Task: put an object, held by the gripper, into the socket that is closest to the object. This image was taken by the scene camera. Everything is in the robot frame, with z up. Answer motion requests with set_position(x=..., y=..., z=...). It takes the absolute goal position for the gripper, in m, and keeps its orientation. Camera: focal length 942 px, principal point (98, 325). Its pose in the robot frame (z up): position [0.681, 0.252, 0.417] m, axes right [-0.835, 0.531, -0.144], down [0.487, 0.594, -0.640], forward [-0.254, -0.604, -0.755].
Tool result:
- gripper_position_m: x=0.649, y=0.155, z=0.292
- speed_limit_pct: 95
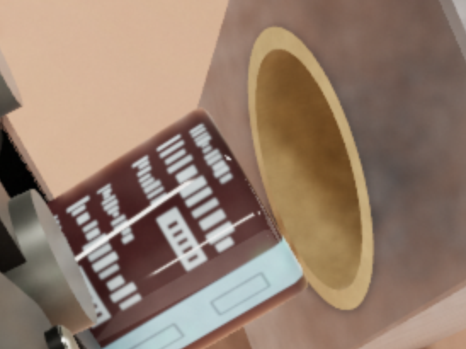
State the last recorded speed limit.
95%

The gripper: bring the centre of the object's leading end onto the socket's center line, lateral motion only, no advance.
set_position(x=0.649, y=0.153, z=0.292)
